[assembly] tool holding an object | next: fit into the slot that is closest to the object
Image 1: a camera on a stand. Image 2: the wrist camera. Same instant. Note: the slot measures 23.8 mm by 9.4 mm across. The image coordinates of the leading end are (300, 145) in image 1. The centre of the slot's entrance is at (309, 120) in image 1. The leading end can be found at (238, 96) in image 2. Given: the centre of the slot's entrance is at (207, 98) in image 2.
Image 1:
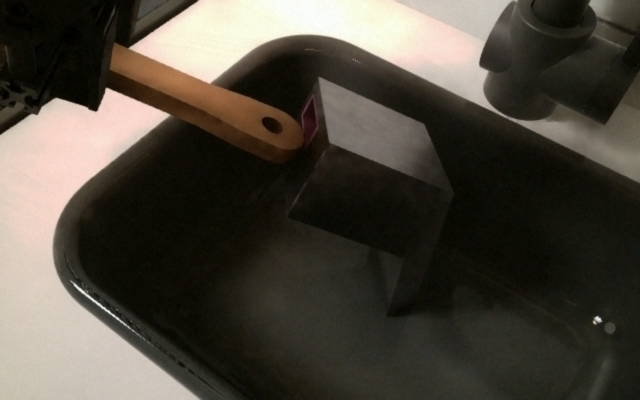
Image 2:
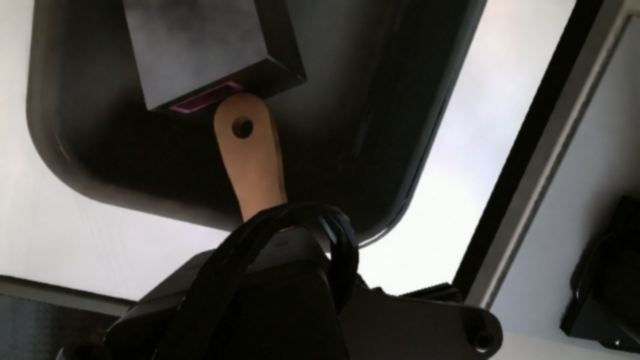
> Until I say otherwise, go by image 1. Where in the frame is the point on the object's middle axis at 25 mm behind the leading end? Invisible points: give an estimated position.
(240, 120)
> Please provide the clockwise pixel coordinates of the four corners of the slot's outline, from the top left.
(312, 97), (317, 126), (305, 145), (302, 115)
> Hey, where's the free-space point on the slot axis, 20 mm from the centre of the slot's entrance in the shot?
(262, 101)
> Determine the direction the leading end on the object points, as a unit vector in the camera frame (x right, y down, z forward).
[0.88, 0.34, 0.34]
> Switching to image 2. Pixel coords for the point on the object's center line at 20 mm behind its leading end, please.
(250, 145)
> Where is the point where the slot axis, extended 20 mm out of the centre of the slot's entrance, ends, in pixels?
(219, 148)
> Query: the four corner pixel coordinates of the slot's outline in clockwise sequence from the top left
(174, 106), (226, 84), (240, 89), (190, 110)
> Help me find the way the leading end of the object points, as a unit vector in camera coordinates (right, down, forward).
[-0.26, -0.96, 0.13]
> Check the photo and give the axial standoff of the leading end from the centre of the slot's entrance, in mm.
1
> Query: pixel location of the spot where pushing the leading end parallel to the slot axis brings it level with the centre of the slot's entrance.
(237, 93)
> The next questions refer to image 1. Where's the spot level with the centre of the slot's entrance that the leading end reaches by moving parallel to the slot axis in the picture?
(302, 146)
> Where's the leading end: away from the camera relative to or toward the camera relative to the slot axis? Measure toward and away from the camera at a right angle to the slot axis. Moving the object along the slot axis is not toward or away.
Toward
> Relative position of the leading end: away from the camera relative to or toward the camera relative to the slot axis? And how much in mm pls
5 mm toward
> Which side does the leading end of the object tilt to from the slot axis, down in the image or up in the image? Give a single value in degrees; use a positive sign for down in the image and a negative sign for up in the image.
1.0
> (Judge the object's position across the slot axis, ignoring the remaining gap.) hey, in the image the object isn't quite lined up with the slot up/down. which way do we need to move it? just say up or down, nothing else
up
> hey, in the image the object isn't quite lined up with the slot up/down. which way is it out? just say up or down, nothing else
down
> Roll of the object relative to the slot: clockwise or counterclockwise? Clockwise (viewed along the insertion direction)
Clockwise
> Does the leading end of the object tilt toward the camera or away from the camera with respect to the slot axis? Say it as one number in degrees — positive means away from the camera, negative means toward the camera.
0.7
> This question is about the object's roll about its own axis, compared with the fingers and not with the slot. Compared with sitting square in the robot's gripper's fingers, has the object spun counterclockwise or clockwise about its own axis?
Counterclockwise
